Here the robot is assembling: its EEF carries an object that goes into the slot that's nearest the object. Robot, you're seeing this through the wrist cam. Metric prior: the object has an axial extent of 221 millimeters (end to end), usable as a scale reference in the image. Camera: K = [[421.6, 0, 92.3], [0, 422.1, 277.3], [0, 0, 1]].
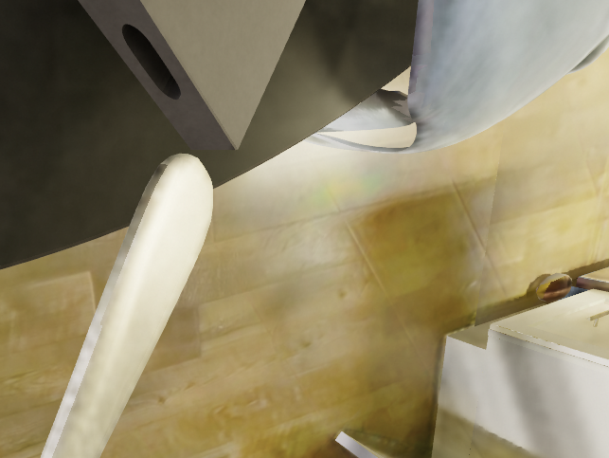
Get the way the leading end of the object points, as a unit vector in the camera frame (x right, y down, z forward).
[0.42, -0.88, 0.22]
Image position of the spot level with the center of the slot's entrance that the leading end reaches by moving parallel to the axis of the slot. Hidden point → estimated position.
(235, 87)
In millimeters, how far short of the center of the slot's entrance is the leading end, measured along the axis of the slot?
18.3 mm
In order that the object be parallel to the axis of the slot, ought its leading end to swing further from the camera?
No
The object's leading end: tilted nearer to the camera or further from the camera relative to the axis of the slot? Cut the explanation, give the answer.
Further
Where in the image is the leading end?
(199, 164)
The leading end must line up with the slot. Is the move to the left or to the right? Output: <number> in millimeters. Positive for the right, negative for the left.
-17.7
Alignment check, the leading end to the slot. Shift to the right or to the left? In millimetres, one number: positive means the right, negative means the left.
-17.7
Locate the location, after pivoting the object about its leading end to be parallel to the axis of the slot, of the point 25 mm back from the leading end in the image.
(147, 277)
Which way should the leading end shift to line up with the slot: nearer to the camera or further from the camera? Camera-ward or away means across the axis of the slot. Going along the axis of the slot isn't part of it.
Further
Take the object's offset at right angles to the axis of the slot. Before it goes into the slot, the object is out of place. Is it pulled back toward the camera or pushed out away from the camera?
Pulled back
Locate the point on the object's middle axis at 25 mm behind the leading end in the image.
(150, 275)
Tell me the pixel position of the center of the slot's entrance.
(153, 65)
